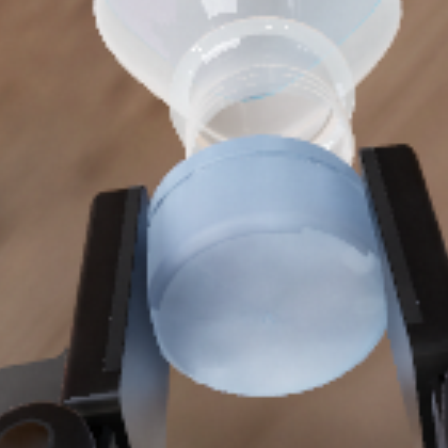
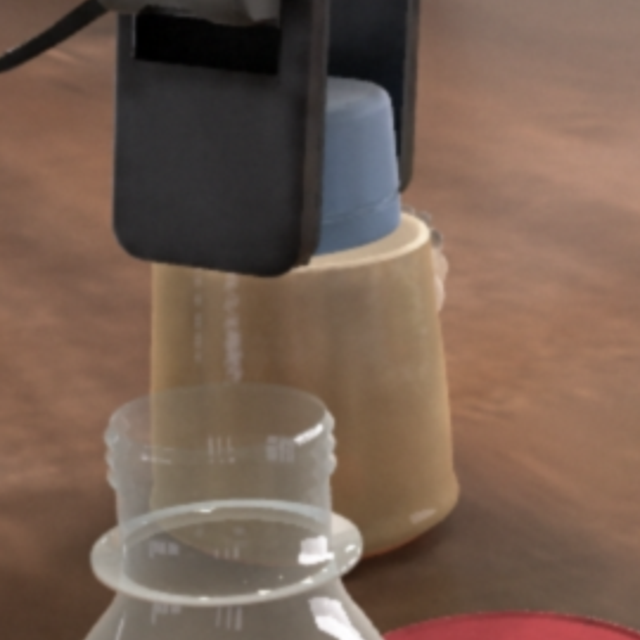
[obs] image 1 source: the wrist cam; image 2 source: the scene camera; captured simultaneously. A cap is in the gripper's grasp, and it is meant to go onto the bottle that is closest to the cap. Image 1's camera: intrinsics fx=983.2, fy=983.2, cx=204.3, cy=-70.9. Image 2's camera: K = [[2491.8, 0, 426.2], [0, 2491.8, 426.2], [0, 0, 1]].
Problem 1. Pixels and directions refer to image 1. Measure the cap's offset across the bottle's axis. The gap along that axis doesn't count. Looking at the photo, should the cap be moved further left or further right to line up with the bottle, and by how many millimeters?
Further right, 3 mm

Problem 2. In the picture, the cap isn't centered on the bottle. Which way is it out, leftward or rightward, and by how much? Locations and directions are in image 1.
Leftward, 3 mm

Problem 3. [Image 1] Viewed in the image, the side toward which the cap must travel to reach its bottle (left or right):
Right

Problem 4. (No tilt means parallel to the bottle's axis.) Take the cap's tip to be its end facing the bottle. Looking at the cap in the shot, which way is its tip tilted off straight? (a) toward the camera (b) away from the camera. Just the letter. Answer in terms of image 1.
a

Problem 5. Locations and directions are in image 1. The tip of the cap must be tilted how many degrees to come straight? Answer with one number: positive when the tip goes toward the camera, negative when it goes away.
-2°

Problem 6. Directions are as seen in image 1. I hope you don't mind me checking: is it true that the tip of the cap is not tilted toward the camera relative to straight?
No

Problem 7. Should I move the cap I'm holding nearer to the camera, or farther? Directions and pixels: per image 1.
I should move it farther.
